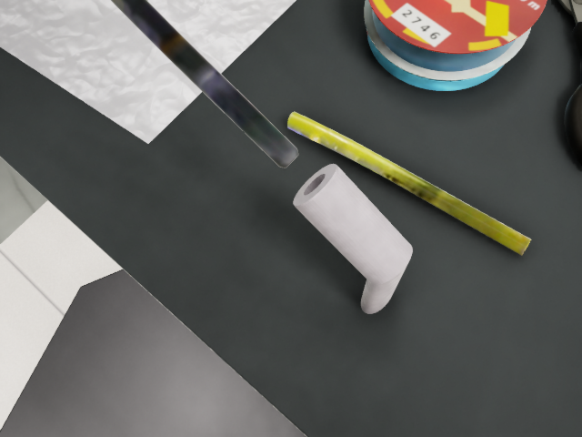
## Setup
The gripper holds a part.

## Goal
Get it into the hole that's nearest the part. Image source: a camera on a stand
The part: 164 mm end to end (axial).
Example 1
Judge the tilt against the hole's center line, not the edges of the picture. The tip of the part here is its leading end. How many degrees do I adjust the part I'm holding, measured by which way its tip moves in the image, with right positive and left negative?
-2°
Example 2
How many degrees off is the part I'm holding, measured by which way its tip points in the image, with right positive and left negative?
2°
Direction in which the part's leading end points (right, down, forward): [0.72, 0.70, 0.03]
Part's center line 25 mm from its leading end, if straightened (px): [233, 100]
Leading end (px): [292, 161]
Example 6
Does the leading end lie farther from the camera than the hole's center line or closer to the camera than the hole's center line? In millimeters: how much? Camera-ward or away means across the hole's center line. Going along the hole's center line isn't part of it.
0.7 mm closer
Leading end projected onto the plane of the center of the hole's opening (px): [314, 185]
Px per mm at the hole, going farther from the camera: 0.9
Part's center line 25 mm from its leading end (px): [232, 103]
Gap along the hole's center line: 10.3 mm
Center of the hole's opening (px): [314, 184]
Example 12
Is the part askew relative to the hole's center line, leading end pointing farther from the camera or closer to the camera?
Closer
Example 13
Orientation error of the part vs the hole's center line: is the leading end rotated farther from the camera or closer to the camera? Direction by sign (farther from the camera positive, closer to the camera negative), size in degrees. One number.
-15
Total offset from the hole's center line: 0.7 mm
